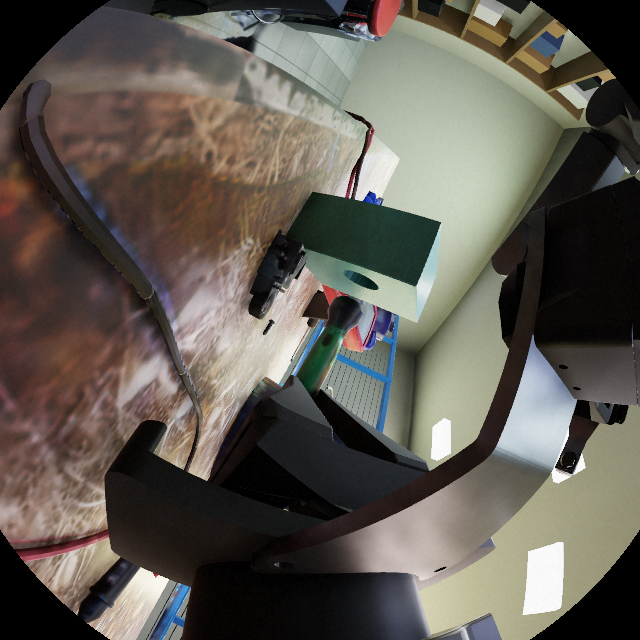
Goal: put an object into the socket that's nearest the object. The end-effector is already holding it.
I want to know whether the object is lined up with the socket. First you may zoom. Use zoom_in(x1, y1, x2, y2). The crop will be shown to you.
zoom_in(270, 220, 440, 390)
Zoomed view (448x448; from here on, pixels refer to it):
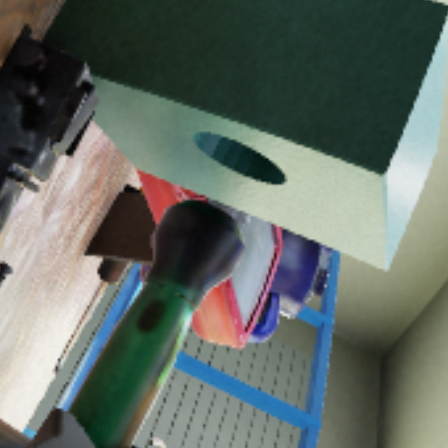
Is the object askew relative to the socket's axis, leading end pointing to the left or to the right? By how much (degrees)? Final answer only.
right, 1°
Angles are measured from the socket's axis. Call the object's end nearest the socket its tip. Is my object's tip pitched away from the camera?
Yes.
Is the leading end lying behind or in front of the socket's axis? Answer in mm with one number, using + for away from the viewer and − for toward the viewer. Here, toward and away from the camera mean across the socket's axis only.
13
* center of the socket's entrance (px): (239, 159)
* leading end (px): (212, 215)
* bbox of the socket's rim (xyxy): [192, 131, 287, 184]
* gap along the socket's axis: 10 mm
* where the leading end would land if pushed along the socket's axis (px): (232, 174)
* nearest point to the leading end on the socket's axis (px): (217, 203)
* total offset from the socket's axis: 13 mm
